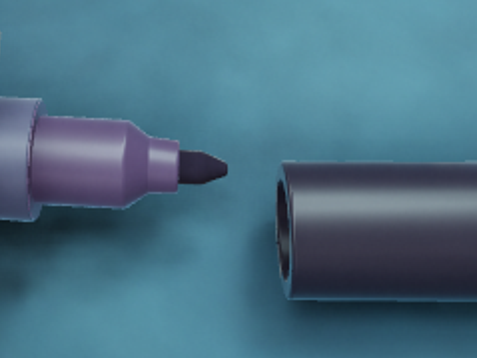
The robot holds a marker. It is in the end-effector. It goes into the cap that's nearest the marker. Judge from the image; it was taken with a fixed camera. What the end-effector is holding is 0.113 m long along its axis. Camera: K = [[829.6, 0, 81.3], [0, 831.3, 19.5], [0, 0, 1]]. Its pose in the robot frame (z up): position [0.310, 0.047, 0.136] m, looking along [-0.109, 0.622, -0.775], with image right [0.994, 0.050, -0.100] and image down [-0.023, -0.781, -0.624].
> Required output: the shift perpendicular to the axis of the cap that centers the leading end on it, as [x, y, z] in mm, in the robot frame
[0.0, -6.5, -4.3]

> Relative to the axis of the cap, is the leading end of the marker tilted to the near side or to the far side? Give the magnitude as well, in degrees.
0.0 deg

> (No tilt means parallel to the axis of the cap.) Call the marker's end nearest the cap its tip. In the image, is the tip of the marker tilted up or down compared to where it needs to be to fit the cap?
down

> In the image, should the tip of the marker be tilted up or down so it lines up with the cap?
up

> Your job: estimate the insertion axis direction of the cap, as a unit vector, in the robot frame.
[1.00, 0.00, 0.00]

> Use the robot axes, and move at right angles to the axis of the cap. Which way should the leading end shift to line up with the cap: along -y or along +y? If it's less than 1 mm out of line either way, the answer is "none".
-y

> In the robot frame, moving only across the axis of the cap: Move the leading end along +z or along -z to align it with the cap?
-z

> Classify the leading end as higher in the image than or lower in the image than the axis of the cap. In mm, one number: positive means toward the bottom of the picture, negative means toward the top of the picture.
-8

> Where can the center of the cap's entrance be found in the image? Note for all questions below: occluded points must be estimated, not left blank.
x=282, y=229

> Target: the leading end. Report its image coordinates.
x=227, y=169

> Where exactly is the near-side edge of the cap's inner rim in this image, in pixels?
x=289, y=231

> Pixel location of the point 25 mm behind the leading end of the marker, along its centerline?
x=43, y=159

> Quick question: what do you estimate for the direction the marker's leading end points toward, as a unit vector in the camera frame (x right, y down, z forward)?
[0.99, 0.03, -0.12]

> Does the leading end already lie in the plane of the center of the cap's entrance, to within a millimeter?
No

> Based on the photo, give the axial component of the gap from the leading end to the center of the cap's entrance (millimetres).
7 mm

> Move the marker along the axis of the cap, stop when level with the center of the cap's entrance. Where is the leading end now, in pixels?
x=280, y=169
